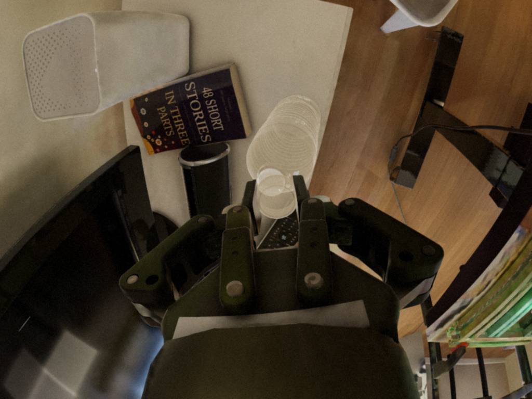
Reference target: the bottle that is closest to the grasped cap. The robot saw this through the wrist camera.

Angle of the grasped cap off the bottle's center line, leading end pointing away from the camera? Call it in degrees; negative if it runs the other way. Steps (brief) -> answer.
Leading end at [276, 193]
10 mm back along its center line: [276, 200]
If it were straight, that would be at [273, 202]
The difference has a component of 2.1 px toward the camera
At about 1.25 px/mm, that's 2.1 / 1.25 = 1.7 mm
Its back end leans asin(1.7 / 10) = 10° that way, so its leading end points away from the camera
Answer: 10
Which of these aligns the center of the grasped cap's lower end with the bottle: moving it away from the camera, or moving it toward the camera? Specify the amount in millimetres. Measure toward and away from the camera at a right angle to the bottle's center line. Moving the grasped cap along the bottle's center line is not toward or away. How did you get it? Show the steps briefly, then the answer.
Leading end at [276, 193], bottle at [269, 184]
Gap along the axis ≈ 23.0 mm
Pushed straight on, it lands at [282, 176]
Its miss has a component of 12.1 px toward the camera
Scale that way ≈ 1.11 px/mm
Offset = 12.1 / 1.11 = 10.9 mm
Answer: Away, 10.9 mm
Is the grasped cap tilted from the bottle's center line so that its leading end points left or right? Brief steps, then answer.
Leading end at [276, 193]
10 mm back along its center line: [276, 200]
If it were straight, that would be at [273, 202]
The difference has a component of 2.5 px right
At about 1.56 px/mm, that's 2.5 / 1.56 = 1.6 mm
Its back end leans asin(1.6 / 10) = 9° that way, so its leading end points left
Answer: Left
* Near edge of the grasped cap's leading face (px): [283, 175]
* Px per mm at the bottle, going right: 1.3
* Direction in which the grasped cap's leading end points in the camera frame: [0.03, -0.49, 0.87]
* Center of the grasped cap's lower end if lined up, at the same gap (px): [262, 201]
